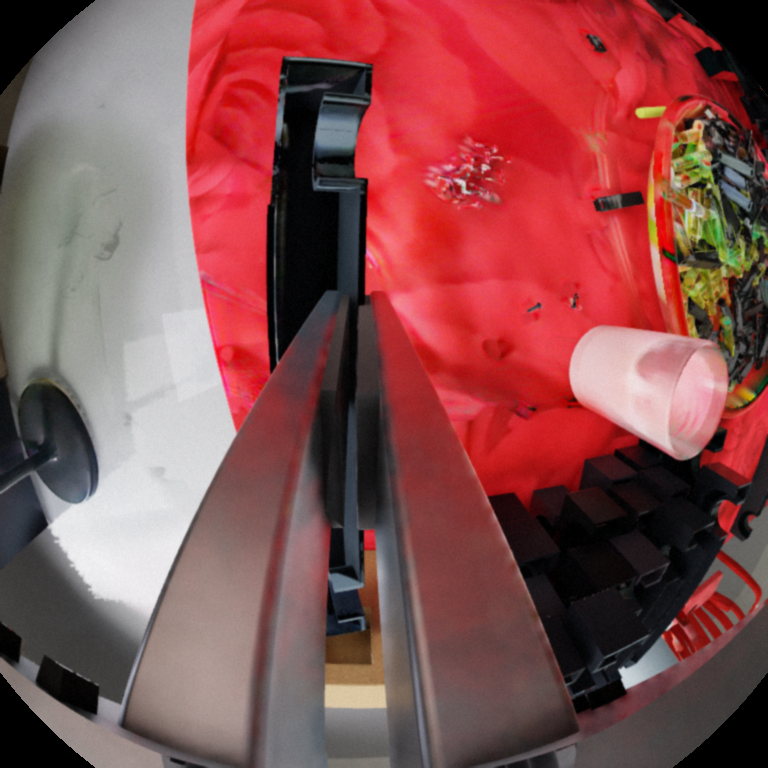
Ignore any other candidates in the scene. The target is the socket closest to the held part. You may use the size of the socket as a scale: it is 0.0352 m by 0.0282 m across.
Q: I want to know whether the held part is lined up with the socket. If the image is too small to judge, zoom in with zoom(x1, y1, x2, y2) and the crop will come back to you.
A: zoom(280, 560, 440, 720)
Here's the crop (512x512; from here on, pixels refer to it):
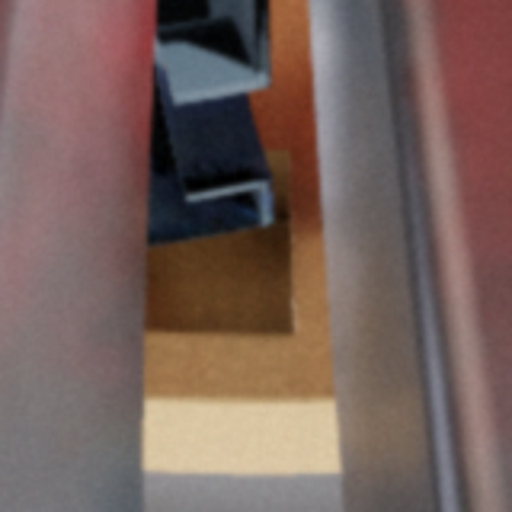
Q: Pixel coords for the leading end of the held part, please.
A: [171, 158]
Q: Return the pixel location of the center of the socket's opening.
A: [195, 236]
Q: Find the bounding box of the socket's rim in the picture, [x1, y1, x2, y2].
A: [88, 146, 295, 334]
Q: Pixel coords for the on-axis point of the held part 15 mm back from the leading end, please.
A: [163, 101]
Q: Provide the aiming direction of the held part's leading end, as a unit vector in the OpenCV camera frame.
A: [-0.03, 0.95, 0.31]
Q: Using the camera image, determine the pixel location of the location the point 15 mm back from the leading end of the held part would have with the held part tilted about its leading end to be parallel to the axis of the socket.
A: [163, 95]
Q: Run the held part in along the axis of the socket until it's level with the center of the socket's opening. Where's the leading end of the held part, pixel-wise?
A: [177, 202]
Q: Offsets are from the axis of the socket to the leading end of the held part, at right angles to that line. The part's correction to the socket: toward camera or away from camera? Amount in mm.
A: Toward camera, 7 mm.
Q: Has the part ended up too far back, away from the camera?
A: Yes
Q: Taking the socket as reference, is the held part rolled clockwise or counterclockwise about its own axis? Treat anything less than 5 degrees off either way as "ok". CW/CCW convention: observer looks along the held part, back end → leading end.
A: counterclockwise
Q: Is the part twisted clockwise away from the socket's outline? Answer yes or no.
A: No
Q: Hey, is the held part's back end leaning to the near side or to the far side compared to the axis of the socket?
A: near side
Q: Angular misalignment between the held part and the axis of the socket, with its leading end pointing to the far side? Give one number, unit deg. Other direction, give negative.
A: 4
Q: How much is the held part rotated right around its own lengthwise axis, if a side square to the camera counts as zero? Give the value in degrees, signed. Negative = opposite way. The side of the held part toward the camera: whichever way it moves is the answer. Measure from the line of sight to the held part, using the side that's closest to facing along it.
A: 5
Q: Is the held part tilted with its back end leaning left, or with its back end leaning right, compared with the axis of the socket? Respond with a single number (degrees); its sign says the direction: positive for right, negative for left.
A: 0
